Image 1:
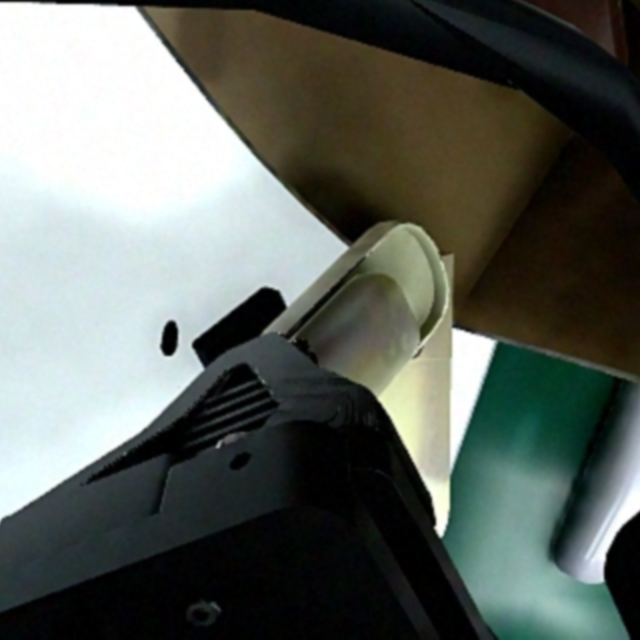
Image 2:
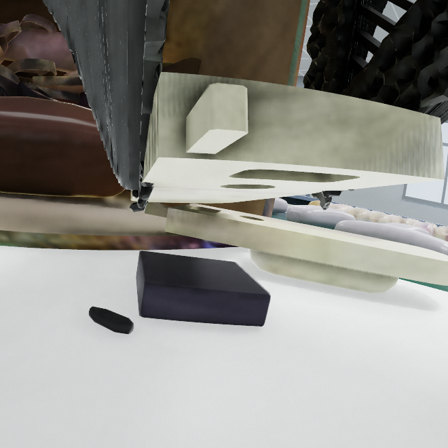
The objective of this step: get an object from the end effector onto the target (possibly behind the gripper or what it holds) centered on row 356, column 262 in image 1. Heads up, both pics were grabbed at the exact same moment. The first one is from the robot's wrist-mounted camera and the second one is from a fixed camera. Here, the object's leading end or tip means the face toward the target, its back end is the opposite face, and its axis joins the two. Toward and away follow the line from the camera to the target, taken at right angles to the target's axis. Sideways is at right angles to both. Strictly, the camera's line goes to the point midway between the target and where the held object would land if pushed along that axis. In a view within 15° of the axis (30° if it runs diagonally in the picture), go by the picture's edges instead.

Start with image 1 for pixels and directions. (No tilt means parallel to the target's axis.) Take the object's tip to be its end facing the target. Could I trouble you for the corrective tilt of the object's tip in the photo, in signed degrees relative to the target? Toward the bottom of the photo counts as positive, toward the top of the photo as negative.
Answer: -10.5°
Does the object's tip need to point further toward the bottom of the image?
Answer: No
